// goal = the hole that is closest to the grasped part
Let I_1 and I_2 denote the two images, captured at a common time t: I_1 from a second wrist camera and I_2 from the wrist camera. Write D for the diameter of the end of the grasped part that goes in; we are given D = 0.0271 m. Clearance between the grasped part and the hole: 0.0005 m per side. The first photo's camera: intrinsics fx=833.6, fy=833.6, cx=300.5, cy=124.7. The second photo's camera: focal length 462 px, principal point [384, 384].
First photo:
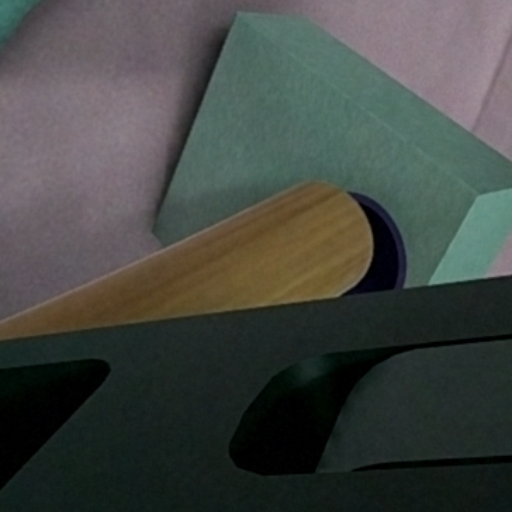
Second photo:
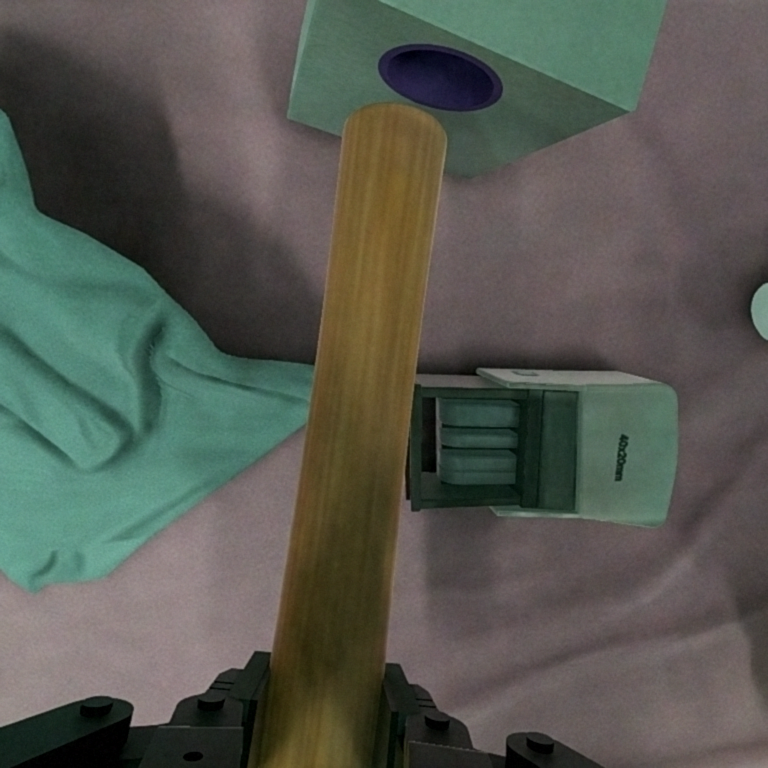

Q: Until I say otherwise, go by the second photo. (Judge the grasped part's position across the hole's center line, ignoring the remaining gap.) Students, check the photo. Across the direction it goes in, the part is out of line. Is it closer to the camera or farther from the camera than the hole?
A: Closer
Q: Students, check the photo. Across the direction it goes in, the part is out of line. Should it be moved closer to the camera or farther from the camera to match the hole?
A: Farther
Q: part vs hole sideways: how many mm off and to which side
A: 8.4 mm, left
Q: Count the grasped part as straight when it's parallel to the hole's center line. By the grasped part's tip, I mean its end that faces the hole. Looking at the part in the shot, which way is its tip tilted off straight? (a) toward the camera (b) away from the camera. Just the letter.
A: b
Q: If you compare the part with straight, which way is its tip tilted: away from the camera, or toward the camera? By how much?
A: Away from the camera, 11.1 degrees
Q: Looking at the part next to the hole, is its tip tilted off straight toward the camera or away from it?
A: Its tip is tilted off away from the camera.
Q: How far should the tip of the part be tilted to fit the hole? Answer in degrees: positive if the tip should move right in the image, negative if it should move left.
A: +4.8°
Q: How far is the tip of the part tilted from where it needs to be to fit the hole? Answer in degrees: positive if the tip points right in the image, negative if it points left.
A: -4.8°
